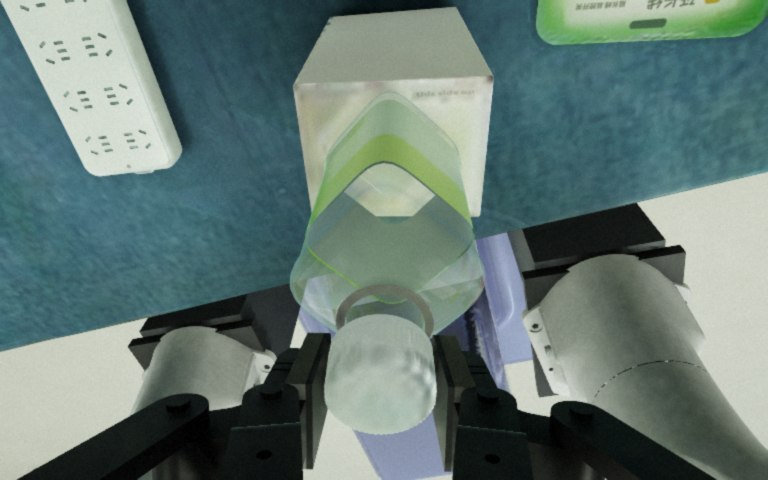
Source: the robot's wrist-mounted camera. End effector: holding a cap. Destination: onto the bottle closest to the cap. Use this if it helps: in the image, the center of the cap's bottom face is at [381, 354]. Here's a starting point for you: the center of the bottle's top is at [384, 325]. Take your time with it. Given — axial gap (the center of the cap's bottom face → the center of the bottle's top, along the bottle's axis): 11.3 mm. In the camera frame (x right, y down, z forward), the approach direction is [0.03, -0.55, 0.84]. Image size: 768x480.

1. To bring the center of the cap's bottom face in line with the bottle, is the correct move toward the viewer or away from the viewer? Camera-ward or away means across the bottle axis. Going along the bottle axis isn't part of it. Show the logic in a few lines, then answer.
Leading end at [381, 354], bottle at [384, 325]
Gap along the axis ≈ 11.3 mm
Pushed straight on, it lands at [382, 329]
Its miss has a component of 4.1 px away from the viewer
Scale that way ≈ 2.28 px/mm
Offset = 4.1 / 2.28 = 1.8 mm
Final answer: toward
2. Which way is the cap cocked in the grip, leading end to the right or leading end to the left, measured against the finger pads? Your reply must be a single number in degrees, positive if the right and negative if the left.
0
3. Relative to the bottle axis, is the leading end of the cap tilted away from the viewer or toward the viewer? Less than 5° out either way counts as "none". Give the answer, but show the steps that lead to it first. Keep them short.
If it were straight, the cap would be seen about 46° from end-on
It's seen about 43° from end-on
Its tail end leans 46 - 43 = 3° toward the viewer, so its leading end points away from the viewer
Final answer: none
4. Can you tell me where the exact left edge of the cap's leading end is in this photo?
[329, 352]
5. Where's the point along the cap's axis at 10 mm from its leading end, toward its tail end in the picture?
[380, 378]
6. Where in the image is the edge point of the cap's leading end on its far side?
[379, 391]
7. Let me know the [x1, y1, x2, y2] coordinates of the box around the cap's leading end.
[329, 313, 433, 391]
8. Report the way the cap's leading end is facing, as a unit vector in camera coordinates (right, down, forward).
[0.01, -0.50, 0.86]
